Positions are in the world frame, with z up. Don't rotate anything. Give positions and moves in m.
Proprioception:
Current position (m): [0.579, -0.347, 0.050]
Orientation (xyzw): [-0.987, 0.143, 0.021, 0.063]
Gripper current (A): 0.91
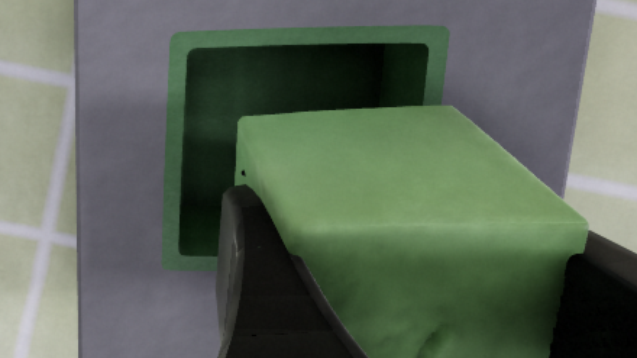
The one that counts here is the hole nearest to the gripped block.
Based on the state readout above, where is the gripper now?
[0.579, -0.347, 0.050]
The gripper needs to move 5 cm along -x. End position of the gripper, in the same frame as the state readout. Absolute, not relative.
[0.529, -0.347, 0.050]
